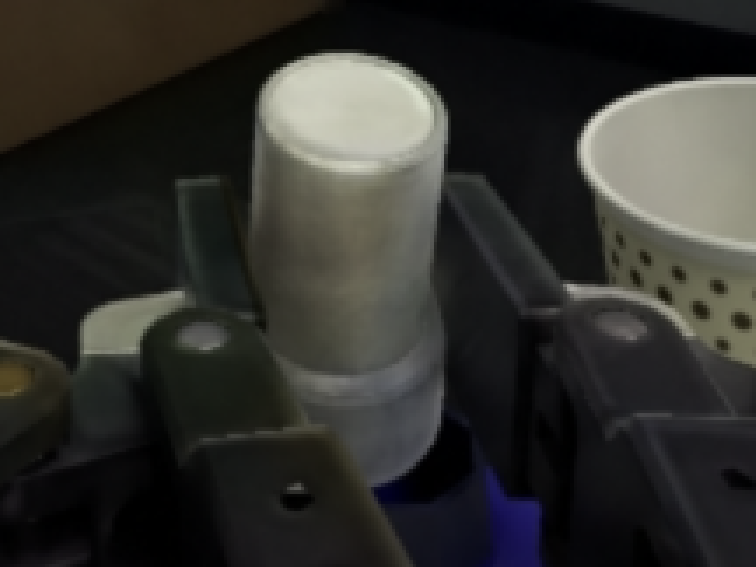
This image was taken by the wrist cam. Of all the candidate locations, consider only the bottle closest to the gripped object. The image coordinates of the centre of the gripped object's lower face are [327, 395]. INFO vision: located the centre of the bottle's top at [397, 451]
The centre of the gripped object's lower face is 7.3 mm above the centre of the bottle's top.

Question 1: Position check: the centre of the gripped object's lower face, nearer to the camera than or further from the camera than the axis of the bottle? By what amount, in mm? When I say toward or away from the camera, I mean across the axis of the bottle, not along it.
Further, 2.4 mm

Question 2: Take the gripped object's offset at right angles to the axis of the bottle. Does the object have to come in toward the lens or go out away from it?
in

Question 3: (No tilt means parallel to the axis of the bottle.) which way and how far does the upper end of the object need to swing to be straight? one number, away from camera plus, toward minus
+14°

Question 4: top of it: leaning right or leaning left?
right

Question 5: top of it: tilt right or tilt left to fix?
left
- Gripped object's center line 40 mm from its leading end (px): [349, 153]
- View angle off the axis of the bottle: 52 degrees
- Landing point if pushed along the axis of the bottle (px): [333, 443]
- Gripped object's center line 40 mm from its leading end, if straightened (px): [292, 111]
